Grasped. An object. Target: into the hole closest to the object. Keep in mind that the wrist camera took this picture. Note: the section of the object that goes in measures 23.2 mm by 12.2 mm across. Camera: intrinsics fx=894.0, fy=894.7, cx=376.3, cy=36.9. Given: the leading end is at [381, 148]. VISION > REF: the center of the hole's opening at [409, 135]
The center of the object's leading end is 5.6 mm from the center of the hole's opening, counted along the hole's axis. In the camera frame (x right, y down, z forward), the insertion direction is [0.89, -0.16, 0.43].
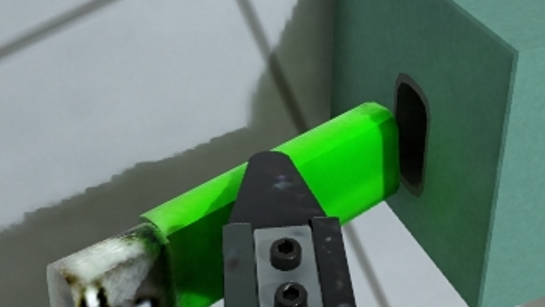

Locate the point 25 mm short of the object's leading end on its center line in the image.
[299, 190]
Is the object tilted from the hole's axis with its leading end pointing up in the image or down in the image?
up
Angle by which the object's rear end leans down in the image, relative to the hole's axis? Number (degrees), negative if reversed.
11.1
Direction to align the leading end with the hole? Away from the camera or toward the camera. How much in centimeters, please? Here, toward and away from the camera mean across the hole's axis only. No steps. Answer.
toward, 0.50 cm
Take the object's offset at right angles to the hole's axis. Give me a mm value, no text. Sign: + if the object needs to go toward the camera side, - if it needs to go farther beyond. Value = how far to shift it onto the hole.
5.0
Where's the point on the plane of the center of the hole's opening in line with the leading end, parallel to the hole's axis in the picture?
[401, 143]
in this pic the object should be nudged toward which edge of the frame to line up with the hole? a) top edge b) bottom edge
a
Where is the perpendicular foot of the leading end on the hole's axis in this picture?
[388, 140]
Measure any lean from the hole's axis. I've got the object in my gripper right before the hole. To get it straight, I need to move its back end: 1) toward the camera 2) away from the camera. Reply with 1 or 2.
2
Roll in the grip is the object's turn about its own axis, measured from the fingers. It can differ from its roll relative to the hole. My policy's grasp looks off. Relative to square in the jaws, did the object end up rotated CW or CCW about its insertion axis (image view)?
CCW
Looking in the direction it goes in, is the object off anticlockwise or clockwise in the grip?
anticlockwise
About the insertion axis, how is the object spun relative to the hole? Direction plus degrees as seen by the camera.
CCW 6.5°
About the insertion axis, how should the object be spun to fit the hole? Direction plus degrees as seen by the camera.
CW 6.5°
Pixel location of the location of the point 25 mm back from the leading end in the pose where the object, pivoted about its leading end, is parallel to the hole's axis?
[282, 171]
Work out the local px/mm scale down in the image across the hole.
4.3
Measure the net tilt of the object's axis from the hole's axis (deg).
16.8°
